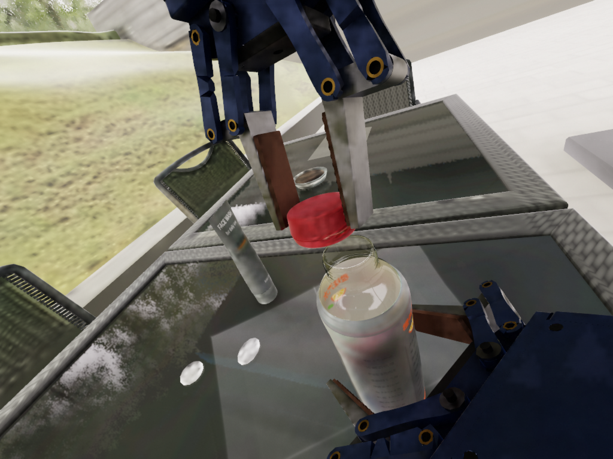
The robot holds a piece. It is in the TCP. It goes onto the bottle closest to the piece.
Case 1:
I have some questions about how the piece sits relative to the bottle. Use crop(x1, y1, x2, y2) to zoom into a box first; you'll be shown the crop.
crop(260, 150, 410, 300)
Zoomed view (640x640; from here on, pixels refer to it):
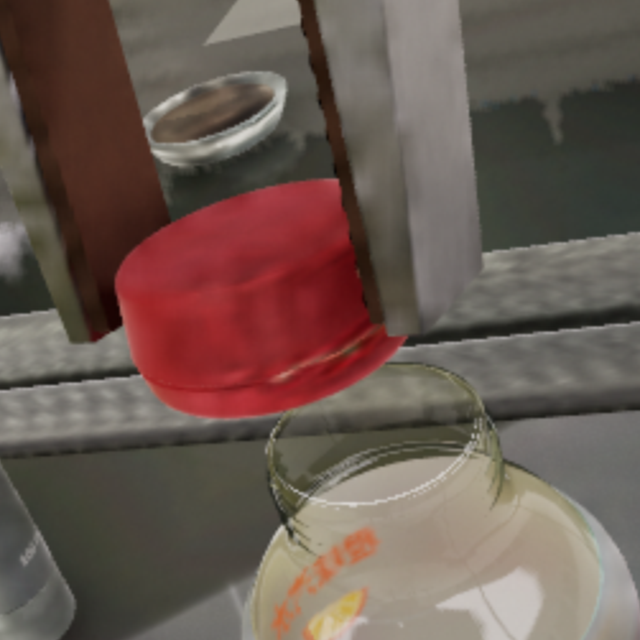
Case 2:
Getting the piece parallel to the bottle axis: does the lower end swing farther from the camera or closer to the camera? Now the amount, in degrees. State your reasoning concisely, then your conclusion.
Lower end at (282, 349)
10 mm back along its center line: (262, 285)
If it were straight, that would be at (261, 290)
The difference has a component of 5.2 px farther from the camera
At about 3.71 px/mm, that's 5.2 / 3.71 = 1.4 mm
Its top leans asin(1.4 / 10) = 8° that way, so its lower end points closer to the camera
Answer: farther, 8°
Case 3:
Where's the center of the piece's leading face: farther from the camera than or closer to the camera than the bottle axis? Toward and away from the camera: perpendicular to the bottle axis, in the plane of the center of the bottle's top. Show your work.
Lower end at (282, 349), bottle at (372, 430)
Gap along the axis ≈ 10.2 mm
Pushed straight on, it lands at (302, 406)
Its miss has a component of 43.7 px farther from the camera
Scale that way ≈ 4.43 px/mm
Offset = 43.7 / 4.43 = 9.9 mm
Answer: farther
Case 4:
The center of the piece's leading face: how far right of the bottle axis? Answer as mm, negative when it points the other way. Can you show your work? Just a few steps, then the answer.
Lower end at (282, 349), bottle at (372, 430)
Gap along the axis ≈ 10.2 mm
Pushed straight on, it lands at (302, 406)
Its miss has a component of 58.5 px left
Scale that way ≈ 7.27 px/mm
Offset = 58.5 / 7.27 = 8.0 mm
Answer: -8.0
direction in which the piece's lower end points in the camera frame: [0.30, 0.87, 0.39]
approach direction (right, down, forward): [0.32, 0.80, 0.51]
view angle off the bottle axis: 51°
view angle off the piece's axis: 65°
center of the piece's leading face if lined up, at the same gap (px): (353, 370)
